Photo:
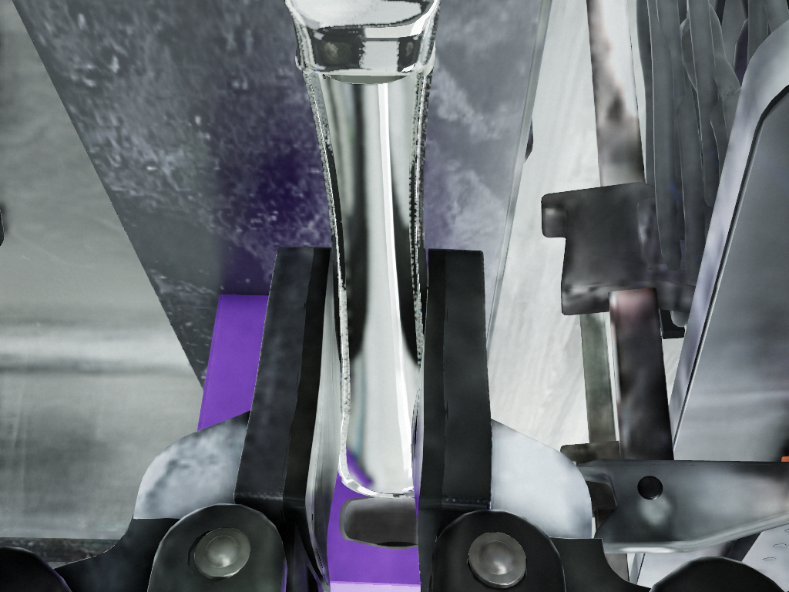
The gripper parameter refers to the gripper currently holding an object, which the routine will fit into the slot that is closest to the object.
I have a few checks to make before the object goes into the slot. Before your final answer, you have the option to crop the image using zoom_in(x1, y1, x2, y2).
zoom_in(180, 232, 540, 592)
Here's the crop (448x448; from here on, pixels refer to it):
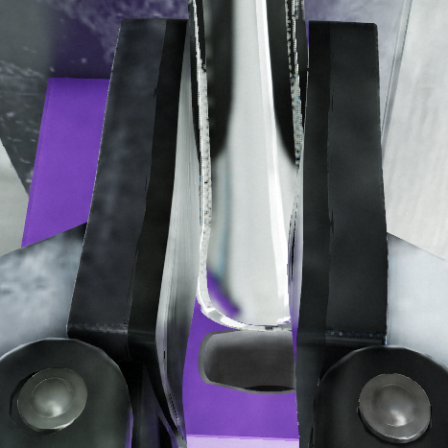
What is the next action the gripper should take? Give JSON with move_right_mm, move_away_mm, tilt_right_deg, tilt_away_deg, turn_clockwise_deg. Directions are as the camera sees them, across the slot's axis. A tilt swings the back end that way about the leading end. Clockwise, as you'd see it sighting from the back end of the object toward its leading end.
{"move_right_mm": -0.1, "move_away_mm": 0.1, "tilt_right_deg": -1, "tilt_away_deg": -1, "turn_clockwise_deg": 0}
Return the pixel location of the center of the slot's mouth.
(267, 359)
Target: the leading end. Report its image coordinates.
(263, 308)
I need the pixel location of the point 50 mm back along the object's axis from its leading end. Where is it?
(255, 158)
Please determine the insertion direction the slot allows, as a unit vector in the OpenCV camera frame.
[0.03, 0.49, 0.87]
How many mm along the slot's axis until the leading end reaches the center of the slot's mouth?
28.0 mm
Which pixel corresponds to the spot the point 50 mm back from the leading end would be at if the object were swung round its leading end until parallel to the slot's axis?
(250, 169)
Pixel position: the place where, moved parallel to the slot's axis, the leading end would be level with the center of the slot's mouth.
(267, 360)
